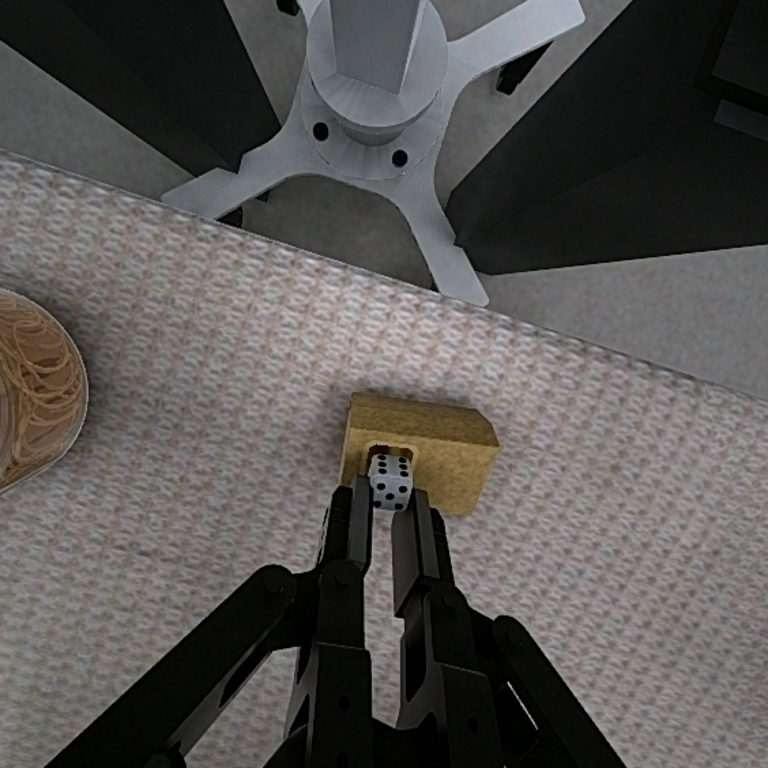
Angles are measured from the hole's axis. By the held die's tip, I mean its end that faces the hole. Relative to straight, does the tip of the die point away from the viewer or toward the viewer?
away
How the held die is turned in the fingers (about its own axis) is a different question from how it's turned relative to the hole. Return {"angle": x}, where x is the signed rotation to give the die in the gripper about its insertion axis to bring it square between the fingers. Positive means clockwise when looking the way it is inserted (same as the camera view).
{"angle": 9}
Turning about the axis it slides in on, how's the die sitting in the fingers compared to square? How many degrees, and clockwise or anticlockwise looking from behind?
9 degrees anticlockwise
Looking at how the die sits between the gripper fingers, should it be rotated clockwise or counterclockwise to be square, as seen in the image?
Clockwise
